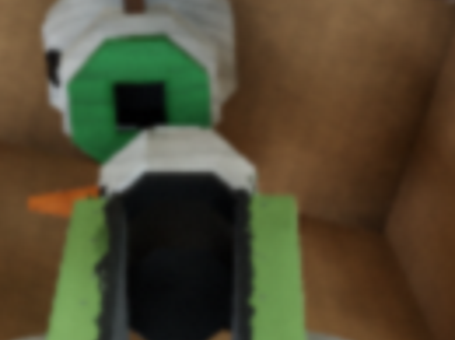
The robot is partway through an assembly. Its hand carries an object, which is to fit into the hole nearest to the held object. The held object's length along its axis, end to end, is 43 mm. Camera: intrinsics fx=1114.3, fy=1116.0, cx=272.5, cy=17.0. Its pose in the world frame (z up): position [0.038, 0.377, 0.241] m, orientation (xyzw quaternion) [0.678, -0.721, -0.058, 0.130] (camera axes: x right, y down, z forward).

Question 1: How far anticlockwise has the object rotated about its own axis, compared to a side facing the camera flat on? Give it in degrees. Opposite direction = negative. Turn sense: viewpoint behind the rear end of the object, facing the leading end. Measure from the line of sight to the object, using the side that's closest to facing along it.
-1
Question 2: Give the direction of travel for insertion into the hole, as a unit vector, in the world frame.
[0.00, 0.00, -1.00]
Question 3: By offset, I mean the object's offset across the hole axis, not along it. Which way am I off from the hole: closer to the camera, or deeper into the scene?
Deeper into the scene.
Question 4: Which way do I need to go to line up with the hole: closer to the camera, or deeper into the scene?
Closer to the camera.
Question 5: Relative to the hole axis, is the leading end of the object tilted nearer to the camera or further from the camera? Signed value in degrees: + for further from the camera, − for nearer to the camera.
-9
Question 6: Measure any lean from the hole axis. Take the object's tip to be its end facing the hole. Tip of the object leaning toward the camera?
Yes
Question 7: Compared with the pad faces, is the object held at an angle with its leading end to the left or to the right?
Left
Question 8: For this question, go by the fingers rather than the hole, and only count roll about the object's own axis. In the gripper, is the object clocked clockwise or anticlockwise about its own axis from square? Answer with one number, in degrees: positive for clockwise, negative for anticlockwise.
1
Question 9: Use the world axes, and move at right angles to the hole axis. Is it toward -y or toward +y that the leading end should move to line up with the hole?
+y
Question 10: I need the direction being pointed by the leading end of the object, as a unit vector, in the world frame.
[0.16, -0.03, -0.99]
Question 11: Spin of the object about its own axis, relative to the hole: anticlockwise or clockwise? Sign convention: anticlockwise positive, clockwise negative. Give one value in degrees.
-5
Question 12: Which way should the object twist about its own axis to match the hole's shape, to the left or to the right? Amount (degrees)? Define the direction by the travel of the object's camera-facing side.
Left, 5°
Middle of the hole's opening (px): (140, 109)
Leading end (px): (176, 139)
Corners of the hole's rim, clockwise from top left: (108, 84), (167, 79), (171, 134), (113, 138)
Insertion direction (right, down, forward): [-0.11, -0.26, 0.96]
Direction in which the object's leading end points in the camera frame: [-0.08, -0.42, 0.91]
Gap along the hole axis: 6.5 mm
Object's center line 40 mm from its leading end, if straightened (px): (184, 244)
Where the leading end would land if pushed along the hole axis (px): (176, 125)
